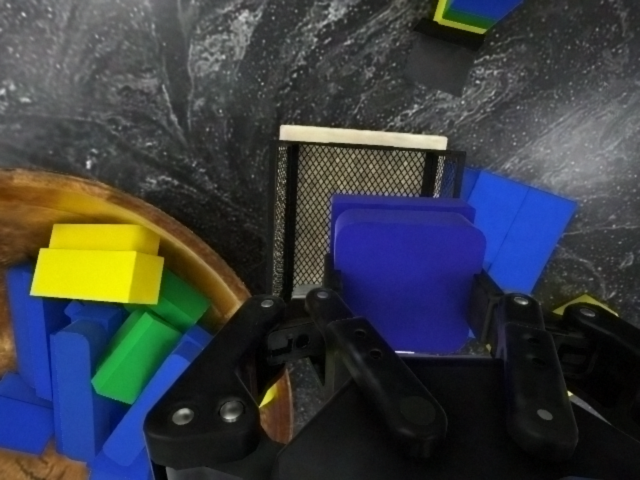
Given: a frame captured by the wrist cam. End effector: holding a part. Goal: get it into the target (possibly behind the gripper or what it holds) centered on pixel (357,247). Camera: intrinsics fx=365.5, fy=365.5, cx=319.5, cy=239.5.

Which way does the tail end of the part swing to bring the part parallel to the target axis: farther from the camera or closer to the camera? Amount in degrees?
closer, 6°
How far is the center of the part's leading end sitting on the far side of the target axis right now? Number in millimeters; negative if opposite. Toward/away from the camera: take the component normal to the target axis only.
5.9
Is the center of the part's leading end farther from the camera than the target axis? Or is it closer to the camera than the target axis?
farther
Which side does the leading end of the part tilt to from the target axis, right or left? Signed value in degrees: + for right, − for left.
-1
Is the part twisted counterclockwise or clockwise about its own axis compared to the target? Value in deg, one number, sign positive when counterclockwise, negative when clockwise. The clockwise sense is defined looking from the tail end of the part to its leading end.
1
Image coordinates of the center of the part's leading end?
(390, 256)
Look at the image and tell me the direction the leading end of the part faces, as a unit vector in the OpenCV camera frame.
[0.03, -0.35, 0.94]
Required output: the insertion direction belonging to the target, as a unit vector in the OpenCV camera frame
[0.07, -0.25, 0.96]
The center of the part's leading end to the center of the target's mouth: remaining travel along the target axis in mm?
9.8 mm
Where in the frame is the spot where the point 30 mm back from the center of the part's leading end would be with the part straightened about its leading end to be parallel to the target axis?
(398, 276)
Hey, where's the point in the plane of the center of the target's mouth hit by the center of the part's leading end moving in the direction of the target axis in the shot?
(388, 250)
